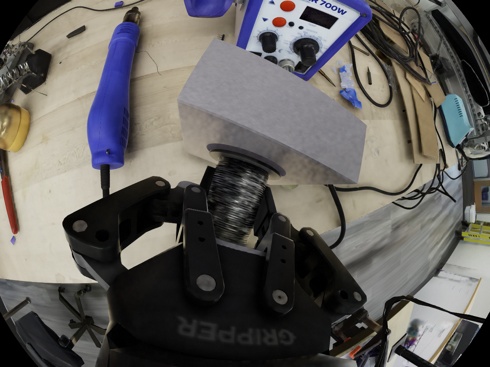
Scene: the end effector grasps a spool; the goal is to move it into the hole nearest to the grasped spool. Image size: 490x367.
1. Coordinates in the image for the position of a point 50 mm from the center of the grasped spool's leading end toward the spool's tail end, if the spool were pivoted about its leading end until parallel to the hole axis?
(222, 229)

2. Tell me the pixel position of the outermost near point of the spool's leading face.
(248, 155)

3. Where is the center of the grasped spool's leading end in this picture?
(245, 164)

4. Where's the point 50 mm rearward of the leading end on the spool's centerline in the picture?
(222, 229)

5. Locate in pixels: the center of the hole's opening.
(245, 161)

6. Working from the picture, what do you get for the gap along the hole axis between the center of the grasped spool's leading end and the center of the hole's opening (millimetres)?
1 mm

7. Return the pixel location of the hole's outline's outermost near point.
(249, 150)

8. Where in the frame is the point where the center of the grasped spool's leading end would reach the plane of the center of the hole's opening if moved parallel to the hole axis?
(245, 163)

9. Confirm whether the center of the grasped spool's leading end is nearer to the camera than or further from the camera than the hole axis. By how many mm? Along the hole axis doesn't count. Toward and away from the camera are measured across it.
Unclear from this view: probably between 5 mm nearer and 9 mm further. I'd look again from closer, or from another side.

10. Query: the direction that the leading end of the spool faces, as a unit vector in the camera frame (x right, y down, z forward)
[0.33, -0.94, 0.11]

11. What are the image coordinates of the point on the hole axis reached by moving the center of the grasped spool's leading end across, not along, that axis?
(245, 162)
